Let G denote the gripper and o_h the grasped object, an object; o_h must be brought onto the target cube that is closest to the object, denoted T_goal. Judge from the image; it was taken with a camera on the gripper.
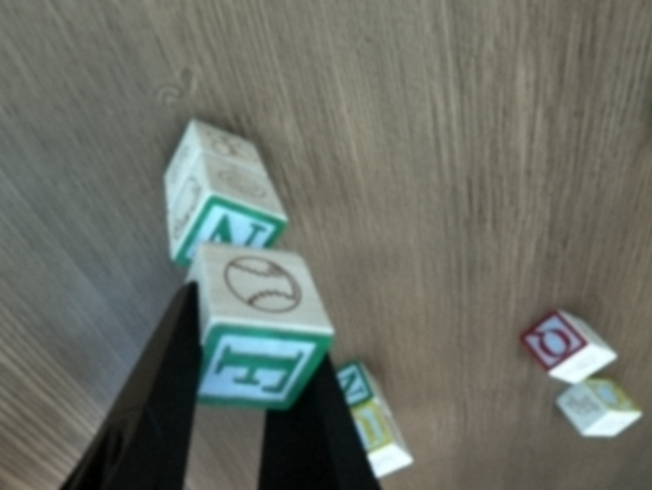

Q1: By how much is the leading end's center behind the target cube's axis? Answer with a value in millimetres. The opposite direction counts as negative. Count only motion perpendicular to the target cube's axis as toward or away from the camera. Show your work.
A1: Leading end at x=235, y=285, target cube at x=229, y=242
Gap along the axis ≈ 24.9 mm
Pushed straight on, it lands at x=222, y=233
Its miss has a component of 11.1 px toward the viewer
Scale that way ≈ 2.38 px/mm
Offset = 11.1 / 2.38 = 4.7 mm
Final answer: -4.7
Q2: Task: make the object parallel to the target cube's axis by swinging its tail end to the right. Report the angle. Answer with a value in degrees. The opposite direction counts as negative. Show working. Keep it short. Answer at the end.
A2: Leading end at x=235, y=285
20 mm back along its center line: x=248, y=339
If it were straight, that would be at x=248, y=339
The difference has a component of 0.9 px to the left
At about 3.98 px/mm, that's 0.9 / 3.98 = 0.2 mm
Its tail end leans asin(0.2 / 20) = 1° that way, so its leading end points to the right
Final answer: 1
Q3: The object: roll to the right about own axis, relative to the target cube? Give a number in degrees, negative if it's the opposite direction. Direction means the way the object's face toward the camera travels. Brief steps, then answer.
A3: Across its leading end, its midline runs from x=185, y=279 to x=282, y=291
Matched to the target cube, that would run from x=189, y=271 to x=278, y=297
So it's rolled about 11° to the left
Final answer: -11
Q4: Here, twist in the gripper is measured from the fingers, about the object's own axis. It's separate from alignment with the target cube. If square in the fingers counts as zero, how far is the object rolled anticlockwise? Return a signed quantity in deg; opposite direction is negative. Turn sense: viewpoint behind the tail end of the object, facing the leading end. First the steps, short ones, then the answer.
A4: Across its leading end, its midline runs from x=185, y=279 to x=282, y=291
Square in the fingers, that would run from x=189, y=271 to x=277, y=298
So it's rolled about 12° anticlockwise
Final answer: 12
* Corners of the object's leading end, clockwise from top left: x=198, y=238, x=301, y=253, x=265, y=324, x=174, y=315
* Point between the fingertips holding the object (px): x=239, y=301
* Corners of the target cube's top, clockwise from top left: x=210, y=194, x=288, y=222, x=246, y=284, x=172, y=262
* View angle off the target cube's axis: 39°
